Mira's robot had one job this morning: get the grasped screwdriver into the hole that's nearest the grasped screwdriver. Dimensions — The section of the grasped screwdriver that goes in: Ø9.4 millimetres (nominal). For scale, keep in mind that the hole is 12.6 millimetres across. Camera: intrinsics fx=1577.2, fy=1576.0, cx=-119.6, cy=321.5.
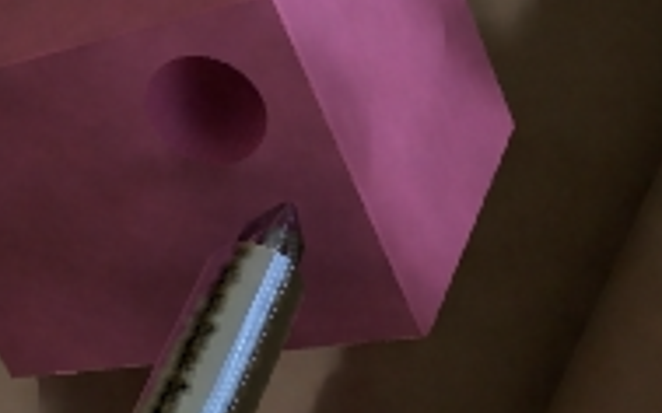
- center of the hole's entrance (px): [205, 111]
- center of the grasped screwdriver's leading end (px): [289, 204]
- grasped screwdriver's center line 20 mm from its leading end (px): [226, 342]
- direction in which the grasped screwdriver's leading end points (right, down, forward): [0.44, -0.66, 0.60]
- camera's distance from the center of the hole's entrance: 16.0 cm
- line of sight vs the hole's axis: 39°
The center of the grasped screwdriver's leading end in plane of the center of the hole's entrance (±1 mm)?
no
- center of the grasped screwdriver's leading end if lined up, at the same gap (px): [191, 133]
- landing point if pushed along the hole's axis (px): [302, 181]
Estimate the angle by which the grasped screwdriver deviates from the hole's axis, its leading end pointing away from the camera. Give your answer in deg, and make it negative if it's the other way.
-2
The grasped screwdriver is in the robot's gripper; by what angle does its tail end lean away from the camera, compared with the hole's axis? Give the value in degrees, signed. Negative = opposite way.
2
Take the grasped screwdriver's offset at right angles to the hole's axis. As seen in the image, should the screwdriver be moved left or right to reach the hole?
Left
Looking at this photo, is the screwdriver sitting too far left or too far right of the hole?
It's sitting too far right.
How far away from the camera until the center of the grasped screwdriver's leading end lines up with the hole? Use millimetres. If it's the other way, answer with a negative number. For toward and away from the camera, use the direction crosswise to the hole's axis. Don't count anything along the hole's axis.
-1.8
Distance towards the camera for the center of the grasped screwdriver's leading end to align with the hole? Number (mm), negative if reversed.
1.8
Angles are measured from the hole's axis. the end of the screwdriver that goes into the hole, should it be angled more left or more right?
right
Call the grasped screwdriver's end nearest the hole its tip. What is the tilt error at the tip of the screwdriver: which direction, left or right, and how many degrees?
Left, 3°
